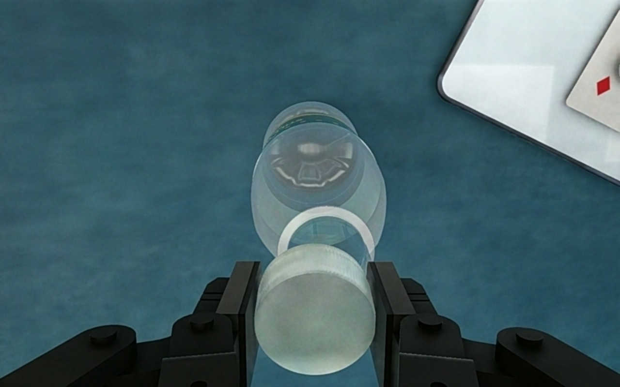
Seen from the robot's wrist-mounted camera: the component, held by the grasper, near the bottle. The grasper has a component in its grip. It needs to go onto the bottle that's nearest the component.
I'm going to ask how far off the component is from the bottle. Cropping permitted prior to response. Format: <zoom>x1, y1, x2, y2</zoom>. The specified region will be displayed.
<zoom>240, 200, 420, 380</zoom>
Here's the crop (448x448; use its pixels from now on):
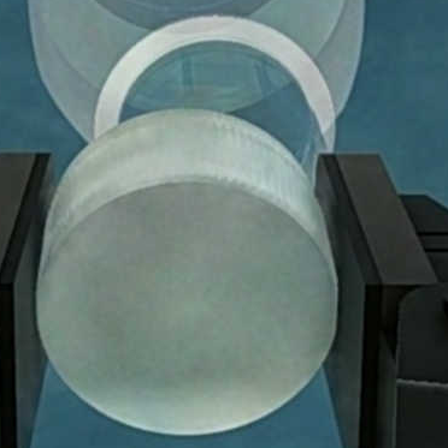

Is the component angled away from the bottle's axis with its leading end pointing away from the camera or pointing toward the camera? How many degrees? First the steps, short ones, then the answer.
If it were straight, the component would be seen about 25° from end-on
It's seen about 31° from end-on
Its back end leans 31 - 25 = 6° away from the camera, so its leading end points toward the camera
So: 6 degrees toward

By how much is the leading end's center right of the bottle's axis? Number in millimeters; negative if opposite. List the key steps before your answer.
Leading end at [184, 229], bottle at [222, 183]
Gap along the axis ≈ 6.1 mm
Pushed straight on, it lands at [183, 207]
Its miss has a component of 41.1 px left
Scale that way ≈ 8.53 px/mm
Offset = 41.1 / 8.53 = 4.8 mm
So: -4.8

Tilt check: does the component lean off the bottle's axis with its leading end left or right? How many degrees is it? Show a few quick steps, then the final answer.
Leading end at [184, 229]
10 mm back along its center line: [186, 278]
If it were straight, that would be at [186, 269]
The difference has a component of 1.7 px left
At about 9.43 px/mm, that's 1.7 / 9.43 = 0.2 mm
Its back end leans asin(0.2 / 10) = 1° that way, so its leading end points right
So: 1 degree right

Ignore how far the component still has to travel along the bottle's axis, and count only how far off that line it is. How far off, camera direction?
2.5 mm too far from the camera.

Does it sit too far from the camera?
Yes.
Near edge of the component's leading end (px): [171, 108]
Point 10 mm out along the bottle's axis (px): [226, 219]
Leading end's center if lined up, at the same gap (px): [224, 205]
